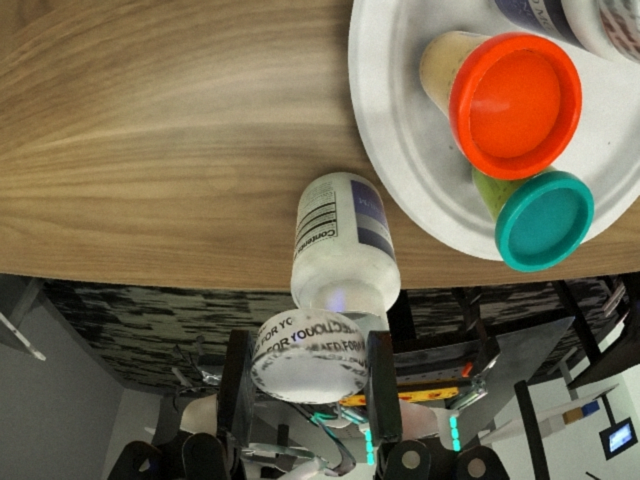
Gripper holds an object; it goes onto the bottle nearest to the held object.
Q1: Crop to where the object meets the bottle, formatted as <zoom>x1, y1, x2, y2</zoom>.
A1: <zoom>140, 160, 440, 460</zoom>
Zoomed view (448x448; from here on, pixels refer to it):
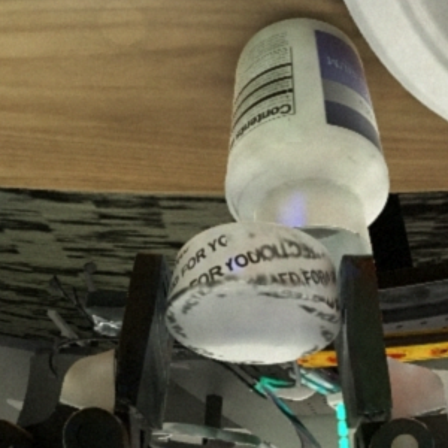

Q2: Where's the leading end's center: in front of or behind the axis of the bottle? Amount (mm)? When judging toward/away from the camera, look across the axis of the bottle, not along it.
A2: In front, 2.7 mm

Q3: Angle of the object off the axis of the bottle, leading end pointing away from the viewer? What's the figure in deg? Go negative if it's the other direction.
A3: +5

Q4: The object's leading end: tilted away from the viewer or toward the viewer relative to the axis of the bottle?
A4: Away
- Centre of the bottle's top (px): (311, 260)
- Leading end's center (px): (255, 268)
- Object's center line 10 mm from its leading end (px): (253, 303)
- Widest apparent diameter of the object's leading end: 157 px
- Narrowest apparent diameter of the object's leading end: 90 px
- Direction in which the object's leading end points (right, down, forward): [0.02, -0.59, 0.80]
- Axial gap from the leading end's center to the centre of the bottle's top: 3.7 mm
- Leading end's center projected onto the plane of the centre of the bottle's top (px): (255, 255)
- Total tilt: 5°
